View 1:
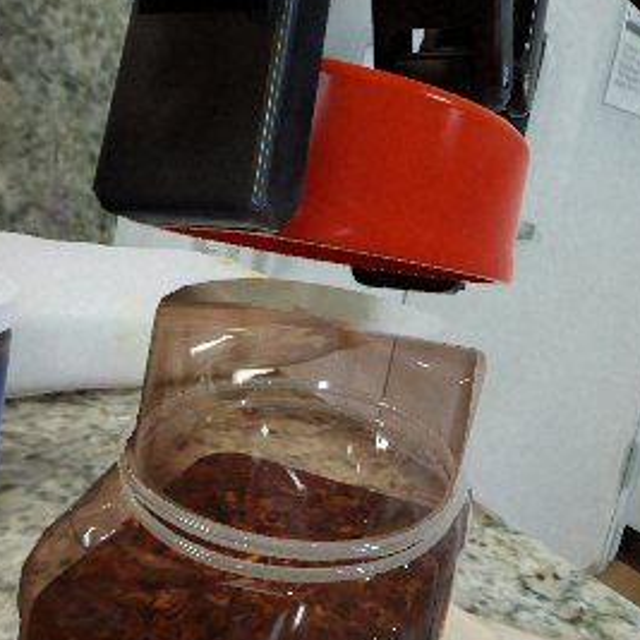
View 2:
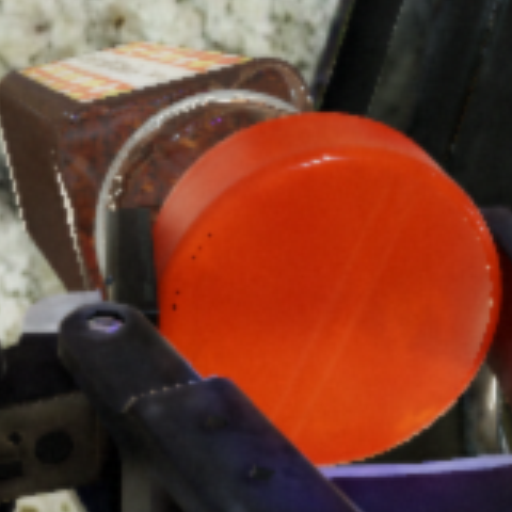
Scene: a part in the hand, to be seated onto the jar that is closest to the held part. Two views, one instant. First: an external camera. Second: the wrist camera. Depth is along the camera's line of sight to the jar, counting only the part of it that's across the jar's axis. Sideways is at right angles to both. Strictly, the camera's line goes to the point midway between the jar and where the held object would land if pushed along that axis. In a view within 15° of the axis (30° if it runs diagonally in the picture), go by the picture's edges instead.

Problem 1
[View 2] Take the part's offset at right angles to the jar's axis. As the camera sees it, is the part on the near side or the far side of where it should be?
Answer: the far side
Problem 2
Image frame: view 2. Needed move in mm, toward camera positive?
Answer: 3 mm
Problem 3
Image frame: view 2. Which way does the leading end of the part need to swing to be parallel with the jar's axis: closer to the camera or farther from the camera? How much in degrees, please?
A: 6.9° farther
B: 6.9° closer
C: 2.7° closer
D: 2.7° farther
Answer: B
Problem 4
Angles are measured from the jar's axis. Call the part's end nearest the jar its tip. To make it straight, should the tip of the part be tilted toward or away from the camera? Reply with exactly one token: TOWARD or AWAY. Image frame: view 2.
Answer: TOWARD
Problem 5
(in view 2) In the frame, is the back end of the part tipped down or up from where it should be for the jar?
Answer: down
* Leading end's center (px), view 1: (328, 258)
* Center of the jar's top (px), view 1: (331, 325)
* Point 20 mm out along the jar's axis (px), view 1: (356, 201)
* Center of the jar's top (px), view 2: (267, 248)
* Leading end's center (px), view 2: (308, 267)
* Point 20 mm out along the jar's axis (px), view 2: (314, 277)
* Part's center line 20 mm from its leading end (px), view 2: (333, 318)
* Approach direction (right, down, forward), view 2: [-0.28, -0.12, 0.95]
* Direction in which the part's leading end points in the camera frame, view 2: [-0.06, -0.26, 0.96]
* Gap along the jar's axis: 11 mm
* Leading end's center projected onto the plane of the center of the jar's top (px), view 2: (283, 252)
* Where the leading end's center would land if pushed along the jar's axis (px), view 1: (314, 327)
